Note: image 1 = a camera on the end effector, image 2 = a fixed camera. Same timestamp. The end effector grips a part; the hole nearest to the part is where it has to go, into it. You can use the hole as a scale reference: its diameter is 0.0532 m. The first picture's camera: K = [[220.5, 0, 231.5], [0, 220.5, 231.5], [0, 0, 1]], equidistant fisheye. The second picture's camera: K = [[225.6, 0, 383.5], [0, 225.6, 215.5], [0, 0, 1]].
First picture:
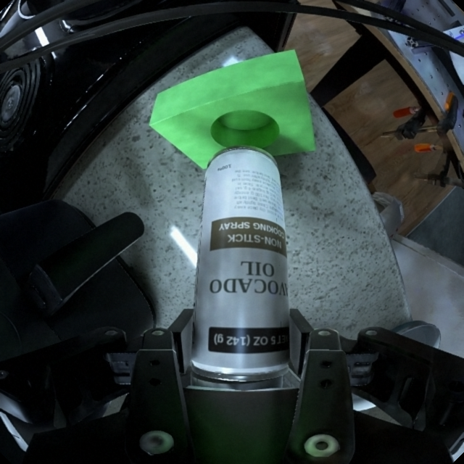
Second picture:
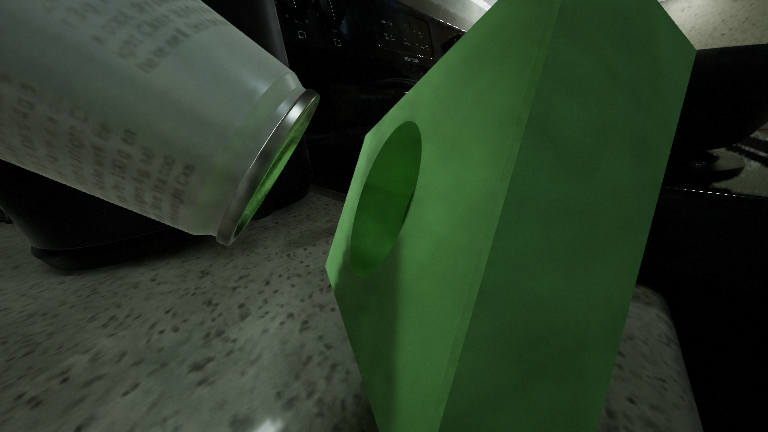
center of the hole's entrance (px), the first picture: (245, 132)
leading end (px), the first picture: (242, 170)
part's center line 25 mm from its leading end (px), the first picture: (242, 199)
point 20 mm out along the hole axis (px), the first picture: (245, 154)
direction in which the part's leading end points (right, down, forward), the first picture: [0.02, -0.91, 0.41]
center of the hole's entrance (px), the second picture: (377, 198)
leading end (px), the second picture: (277, 170)
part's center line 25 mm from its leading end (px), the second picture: (184, 117)
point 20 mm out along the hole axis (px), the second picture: (319, 178)
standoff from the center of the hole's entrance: 32.4 mm
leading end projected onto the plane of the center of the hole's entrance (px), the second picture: (373, 202)
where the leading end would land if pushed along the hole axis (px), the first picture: (242, 134)

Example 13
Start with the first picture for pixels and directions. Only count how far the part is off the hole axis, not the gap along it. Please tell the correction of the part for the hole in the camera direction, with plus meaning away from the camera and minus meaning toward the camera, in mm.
-2.5 mm

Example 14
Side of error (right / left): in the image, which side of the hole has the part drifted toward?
Left

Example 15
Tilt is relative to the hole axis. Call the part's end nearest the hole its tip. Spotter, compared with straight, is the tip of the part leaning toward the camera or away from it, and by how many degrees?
Away from the camera, 13°

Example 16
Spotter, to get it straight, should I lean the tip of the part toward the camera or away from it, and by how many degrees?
Toward the camera, 13°

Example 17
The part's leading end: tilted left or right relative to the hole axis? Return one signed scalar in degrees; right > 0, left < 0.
0
